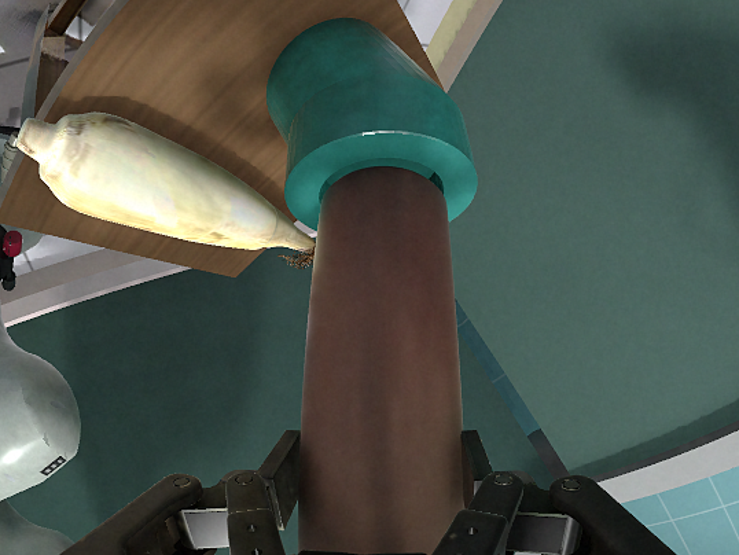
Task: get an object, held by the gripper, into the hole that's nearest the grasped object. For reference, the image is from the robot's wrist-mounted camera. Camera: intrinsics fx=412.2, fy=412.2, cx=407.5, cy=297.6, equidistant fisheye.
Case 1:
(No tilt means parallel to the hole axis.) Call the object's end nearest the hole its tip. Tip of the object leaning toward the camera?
No
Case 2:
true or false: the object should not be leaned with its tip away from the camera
true
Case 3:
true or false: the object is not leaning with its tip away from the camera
false
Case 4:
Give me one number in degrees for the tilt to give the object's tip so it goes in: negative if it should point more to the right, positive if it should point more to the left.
+4.3°
